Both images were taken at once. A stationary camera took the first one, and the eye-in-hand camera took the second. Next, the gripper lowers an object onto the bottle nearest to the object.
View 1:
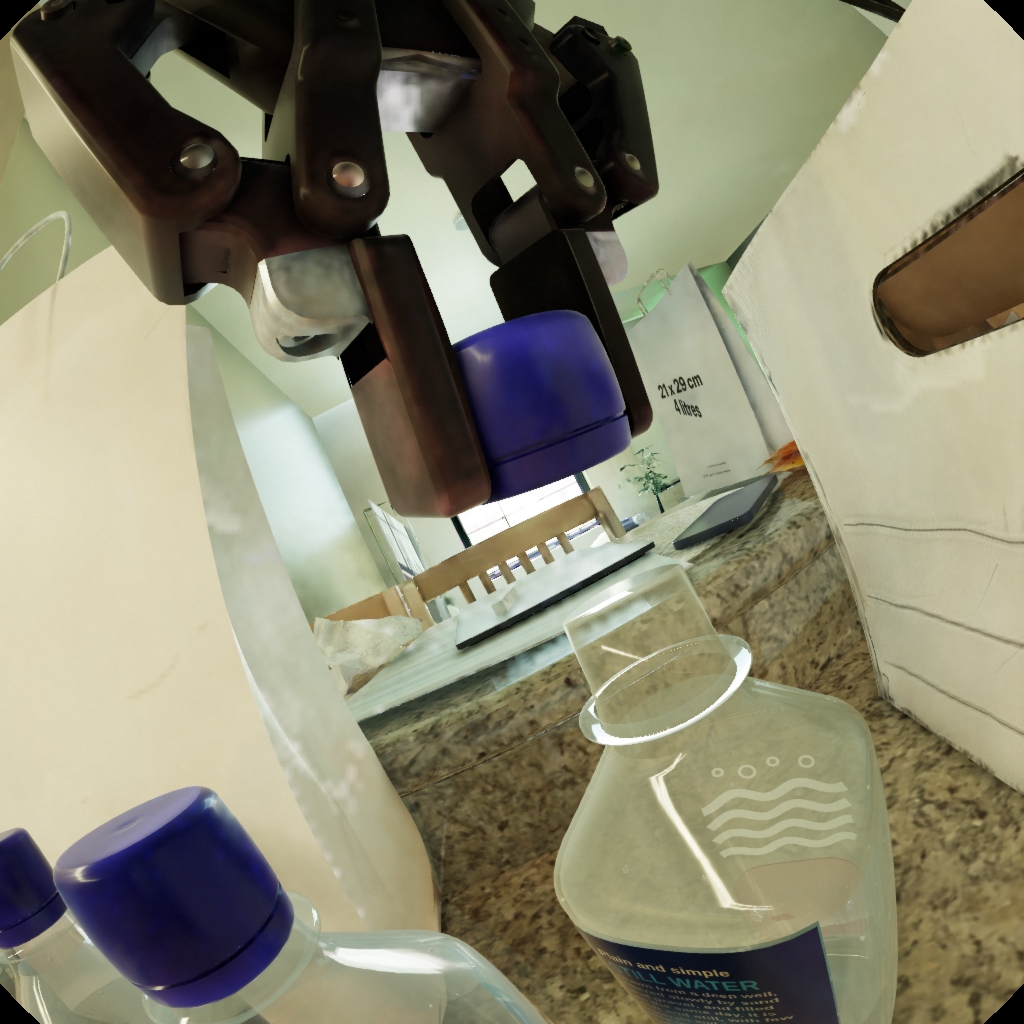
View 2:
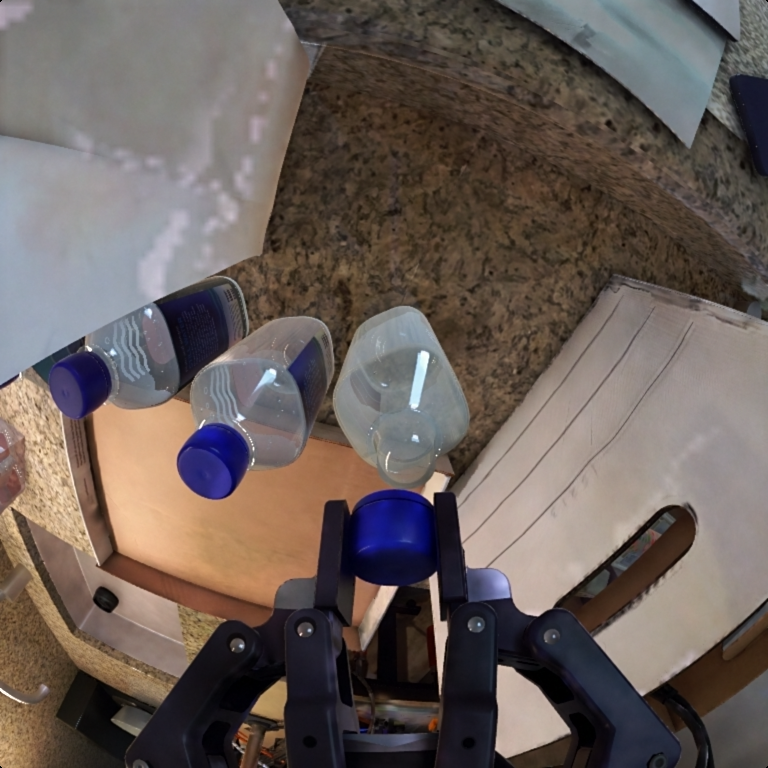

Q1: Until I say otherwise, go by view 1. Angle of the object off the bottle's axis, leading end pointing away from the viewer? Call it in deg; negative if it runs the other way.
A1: +11
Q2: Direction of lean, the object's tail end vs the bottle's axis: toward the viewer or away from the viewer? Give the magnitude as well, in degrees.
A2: Toward, 11°
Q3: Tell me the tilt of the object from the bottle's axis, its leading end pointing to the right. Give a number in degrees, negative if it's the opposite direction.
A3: -7
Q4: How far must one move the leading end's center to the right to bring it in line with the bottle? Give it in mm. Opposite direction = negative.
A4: +2
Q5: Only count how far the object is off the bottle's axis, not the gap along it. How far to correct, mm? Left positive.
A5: -2 mm
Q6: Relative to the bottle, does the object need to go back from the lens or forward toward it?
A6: Back from the lens, 6 mm.
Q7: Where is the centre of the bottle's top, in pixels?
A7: (621, 594)
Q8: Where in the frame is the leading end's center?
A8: (546, 473)
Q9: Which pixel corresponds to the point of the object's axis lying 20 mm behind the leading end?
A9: (500, 354)
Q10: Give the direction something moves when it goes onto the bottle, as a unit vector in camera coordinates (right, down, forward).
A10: [0.45, 0.89, -0.05]
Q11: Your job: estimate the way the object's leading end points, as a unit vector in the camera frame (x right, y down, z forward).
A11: [0.36, 0.92, 0.15]
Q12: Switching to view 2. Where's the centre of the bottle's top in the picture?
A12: (406, 466)
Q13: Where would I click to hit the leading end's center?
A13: (393, 514)
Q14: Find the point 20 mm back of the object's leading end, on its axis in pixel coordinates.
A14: (394, 564)
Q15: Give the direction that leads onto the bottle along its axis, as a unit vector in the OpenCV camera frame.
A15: [0.01, -0.36, 0.93]
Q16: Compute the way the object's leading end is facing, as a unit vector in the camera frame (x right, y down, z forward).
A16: [0.01, -0.55, 0.83]
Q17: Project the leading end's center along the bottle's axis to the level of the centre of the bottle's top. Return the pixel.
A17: (393, 475)
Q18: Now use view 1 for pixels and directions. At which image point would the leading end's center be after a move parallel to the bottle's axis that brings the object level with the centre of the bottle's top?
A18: (613, 608)
